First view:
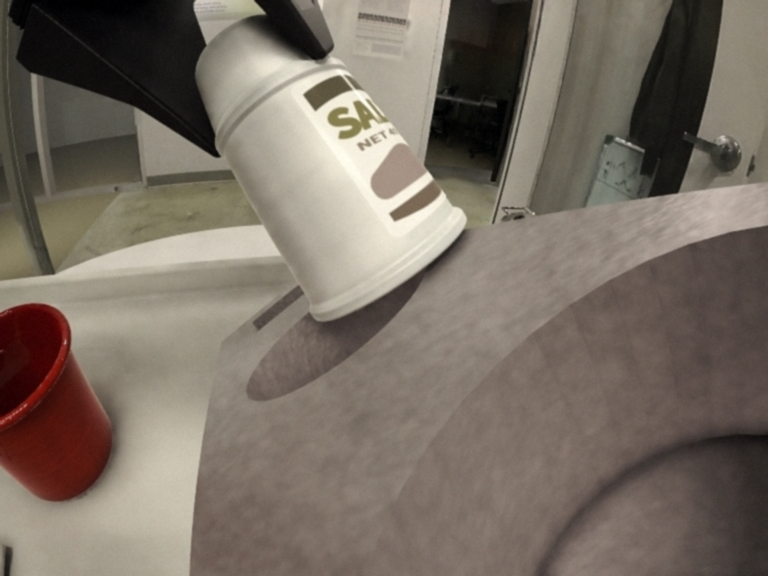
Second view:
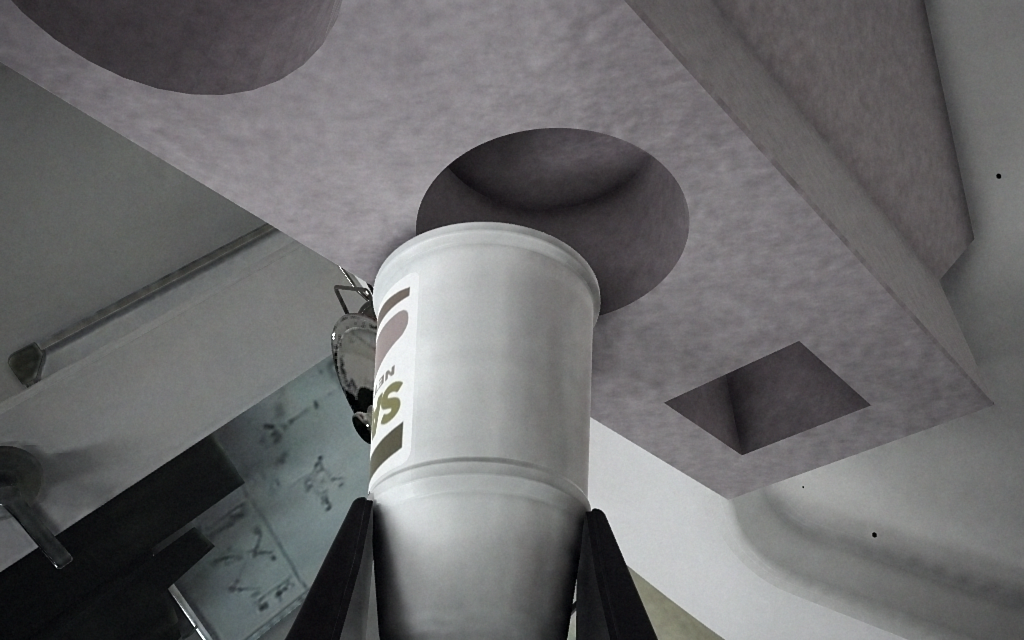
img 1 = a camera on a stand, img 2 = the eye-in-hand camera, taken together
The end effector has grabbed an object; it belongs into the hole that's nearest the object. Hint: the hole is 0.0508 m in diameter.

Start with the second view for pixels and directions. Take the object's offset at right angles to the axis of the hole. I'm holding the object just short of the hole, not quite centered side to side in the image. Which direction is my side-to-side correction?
Rightward.

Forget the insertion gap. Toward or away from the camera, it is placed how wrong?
Too far away from the camera

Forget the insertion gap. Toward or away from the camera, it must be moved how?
Toward the camera

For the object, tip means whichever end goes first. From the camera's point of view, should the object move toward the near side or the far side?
Toward the near side.
